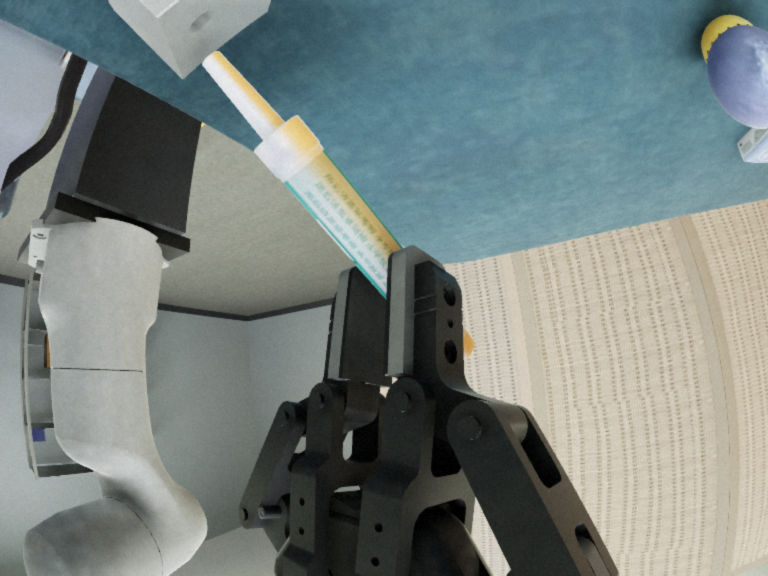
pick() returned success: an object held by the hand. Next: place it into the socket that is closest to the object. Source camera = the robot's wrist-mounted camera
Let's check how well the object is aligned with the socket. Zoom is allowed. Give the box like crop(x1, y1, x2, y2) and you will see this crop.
crop(140, 0, 300, 160)
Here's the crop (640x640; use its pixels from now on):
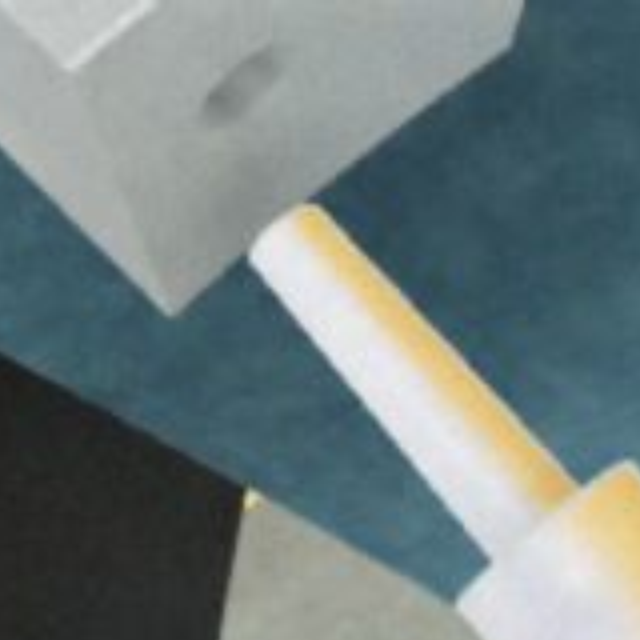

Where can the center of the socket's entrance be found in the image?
(243, 87)

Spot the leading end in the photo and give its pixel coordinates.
(282, 232)

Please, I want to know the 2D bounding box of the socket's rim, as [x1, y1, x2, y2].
[195, 43, 291, 131]

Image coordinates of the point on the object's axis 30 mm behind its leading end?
(540, 529)

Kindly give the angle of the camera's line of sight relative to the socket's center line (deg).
68.1 deg

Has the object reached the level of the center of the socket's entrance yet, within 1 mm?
no

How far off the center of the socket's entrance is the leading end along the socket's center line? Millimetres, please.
9.6 mm

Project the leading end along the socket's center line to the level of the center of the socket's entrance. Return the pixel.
(200, 150)

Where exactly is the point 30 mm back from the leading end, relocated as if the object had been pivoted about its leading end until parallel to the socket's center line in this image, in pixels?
(557, 515)

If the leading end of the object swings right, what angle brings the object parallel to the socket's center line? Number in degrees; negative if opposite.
-2.9

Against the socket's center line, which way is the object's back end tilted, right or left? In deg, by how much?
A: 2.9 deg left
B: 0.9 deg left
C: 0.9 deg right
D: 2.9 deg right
A

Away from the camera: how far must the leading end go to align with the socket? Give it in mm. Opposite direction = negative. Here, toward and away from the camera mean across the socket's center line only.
-3.6

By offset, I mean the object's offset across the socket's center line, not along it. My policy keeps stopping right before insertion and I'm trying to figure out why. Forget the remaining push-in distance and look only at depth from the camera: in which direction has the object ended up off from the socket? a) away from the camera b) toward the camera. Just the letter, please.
a
